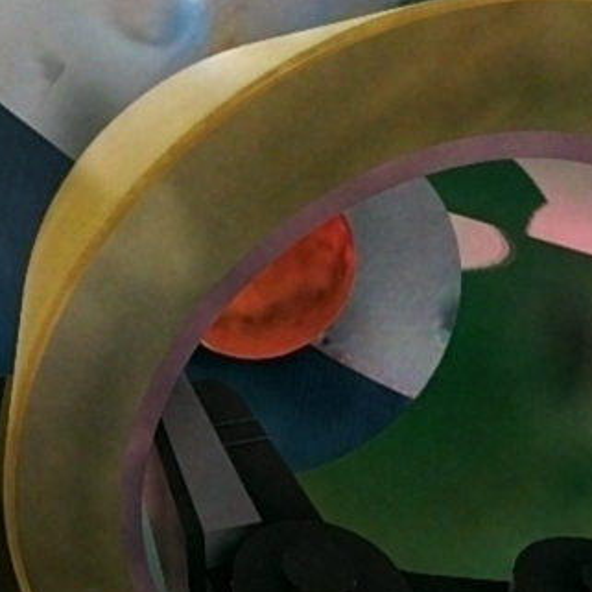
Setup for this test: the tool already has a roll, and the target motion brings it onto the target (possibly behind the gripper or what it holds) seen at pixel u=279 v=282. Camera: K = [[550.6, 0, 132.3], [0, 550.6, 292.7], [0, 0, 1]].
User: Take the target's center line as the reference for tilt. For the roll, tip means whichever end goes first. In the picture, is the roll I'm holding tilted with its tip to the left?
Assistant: Yes

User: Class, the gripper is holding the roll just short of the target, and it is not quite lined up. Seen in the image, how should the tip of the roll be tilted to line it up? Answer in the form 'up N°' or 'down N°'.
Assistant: down 5°

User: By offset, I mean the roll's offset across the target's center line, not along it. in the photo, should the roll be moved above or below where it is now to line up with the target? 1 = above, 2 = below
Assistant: 1

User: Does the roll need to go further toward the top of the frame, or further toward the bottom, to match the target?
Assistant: Further toward the top
